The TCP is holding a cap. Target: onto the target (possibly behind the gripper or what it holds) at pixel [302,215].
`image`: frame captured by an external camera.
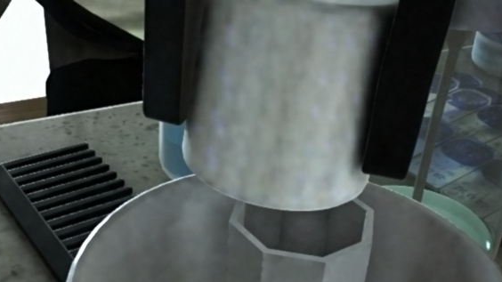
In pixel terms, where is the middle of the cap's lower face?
(273, 168)
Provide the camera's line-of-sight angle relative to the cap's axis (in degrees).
65°
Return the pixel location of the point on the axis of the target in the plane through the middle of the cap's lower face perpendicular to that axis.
(308, 168)
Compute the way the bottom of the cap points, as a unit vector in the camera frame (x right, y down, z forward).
[-0.13, 0.87, 0.47]
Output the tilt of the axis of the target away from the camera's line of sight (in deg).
55°
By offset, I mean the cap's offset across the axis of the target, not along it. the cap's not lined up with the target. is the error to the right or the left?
to the left
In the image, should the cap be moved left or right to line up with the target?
Right
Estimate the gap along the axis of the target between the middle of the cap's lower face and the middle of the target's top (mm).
10.7 mm
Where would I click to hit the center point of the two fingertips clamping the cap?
(283, 129)
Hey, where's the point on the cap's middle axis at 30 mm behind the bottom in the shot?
(304, 7)
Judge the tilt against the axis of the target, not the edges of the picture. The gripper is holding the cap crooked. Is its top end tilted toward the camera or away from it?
away
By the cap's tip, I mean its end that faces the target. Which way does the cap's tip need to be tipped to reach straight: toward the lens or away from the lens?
Away from the lens, by 6°.
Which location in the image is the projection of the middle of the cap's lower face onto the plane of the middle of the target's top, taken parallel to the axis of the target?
(268, 215)
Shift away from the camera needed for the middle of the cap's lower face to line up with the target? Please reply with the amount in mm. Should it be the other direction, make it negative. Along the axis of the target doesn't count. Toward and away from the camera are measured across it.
1.1
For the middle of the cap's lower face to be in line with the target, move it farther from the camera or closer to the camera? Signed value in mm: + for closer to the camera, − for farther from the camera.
-1.1
